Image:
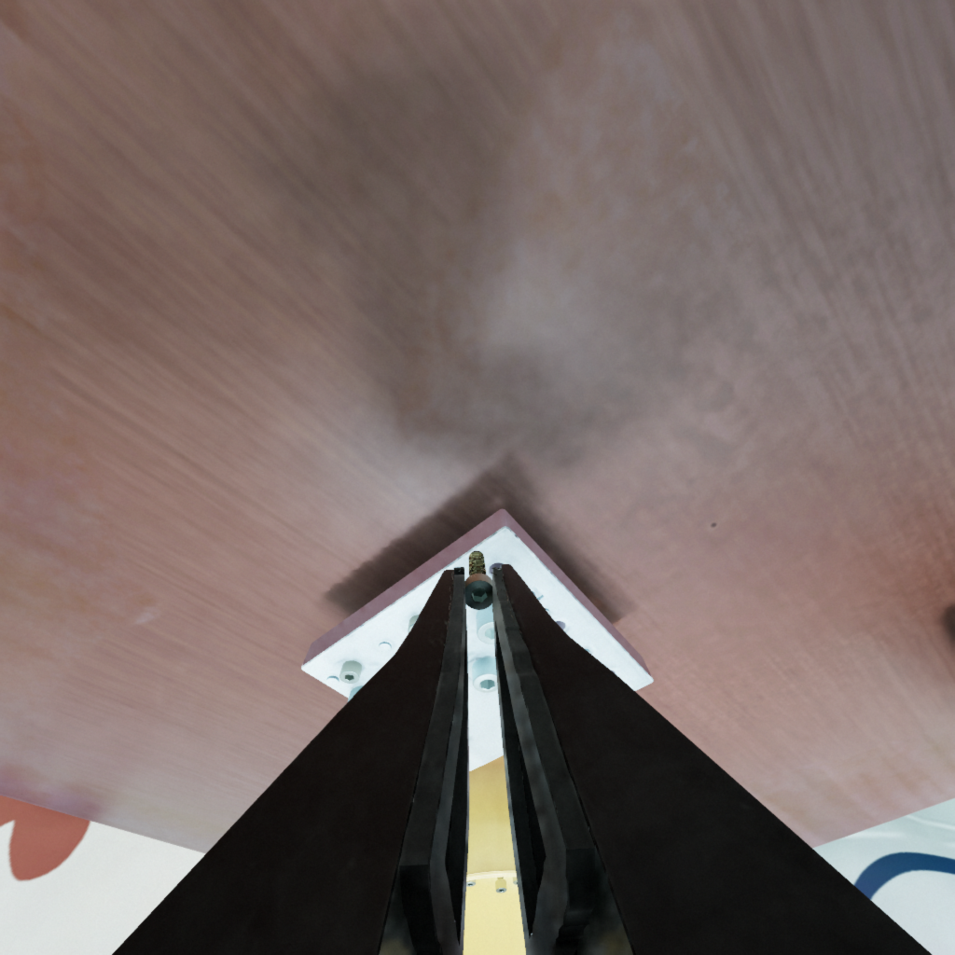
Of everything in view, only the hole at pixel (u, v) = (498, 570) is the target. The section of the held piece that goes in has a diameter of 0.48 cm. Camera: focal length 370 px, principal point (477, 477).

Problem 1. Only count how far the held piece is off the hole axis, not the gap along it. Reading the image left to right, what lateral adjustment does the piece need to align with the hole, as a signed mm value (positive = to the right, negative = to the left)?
+7 mm
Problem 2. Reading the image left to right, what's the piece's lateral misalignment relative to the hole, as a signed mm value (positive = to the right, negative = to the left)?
-7 mm
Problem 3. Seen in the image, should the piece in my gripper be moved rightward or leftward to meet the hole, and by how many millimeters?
Rightward, 7 mm
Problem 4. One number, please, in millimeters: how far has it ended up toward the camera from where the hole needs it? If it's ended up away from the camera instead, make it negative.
+17 mm
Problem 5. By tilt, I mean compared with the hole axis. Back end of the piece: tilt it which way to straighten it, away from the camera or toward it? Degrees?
Away from the camera, 16°
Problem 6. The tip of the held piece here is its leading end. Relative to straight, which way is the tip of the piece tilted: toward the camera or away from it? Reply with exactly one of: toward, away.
away
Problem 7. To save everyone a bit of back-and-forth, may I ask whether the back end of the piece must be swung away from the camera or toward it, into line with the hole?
Away
